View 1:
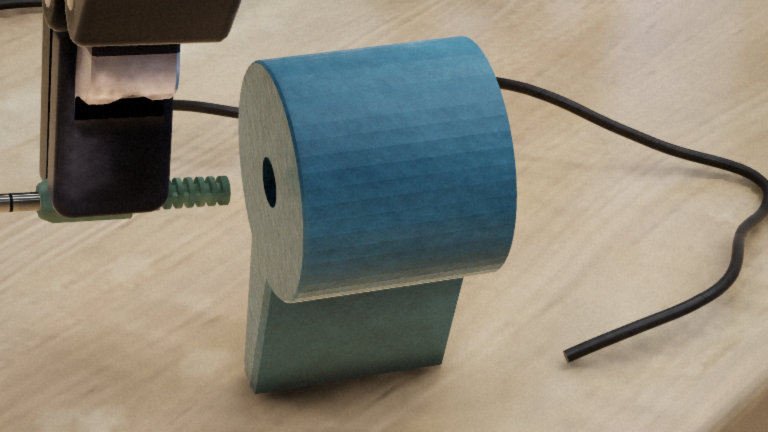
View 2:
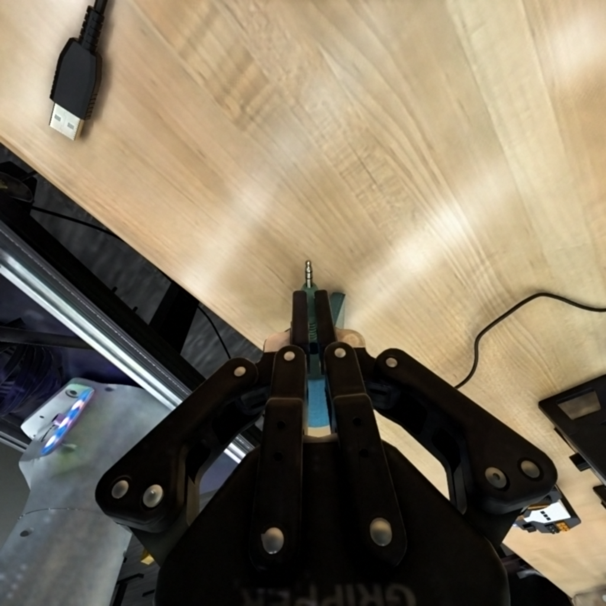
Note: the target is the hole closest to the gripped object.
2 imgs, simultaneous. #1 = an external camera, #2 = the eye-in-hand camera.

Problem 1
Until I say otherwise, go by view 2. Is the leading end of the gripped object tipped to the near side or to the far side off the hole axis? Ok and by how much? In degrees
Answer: Far side, 5°
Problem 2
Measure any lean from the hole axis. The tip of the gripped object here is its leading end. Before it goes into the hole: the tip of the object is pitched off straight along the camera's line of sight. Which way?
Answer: Away from the lens
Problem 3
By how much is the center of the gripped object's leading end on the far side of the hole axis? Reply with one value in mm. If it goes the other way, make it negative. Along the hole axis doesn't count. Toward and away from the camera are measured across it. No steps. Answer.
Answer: +0.2
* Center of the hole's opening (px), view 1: (269, 182)
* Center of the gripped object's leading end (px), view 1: (226, 190)
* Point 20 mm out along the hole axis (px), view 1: (168, 196)
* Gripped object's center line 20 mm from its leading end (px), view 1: (124, 196)
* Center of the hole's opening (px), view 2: (313, 348)
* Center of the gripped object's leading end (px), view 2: (311, 336)
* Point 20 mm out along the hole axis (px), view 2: (312, 321)
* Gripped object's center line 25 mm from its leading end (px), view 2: (310, 303)
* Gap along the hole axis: 8.6 mm
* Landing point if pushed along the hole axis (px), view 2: (312, 348)
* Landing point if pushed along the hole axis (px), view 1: (270, 184)
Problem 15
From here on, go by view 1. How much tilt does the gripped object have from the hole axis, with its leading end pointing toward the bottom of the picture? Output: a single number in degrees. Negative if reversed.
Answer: +4
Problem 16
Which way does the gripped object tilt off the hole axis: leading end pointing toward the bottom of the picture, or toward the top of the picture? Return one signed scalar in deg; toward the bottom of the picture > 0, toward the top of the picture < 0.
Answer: +4
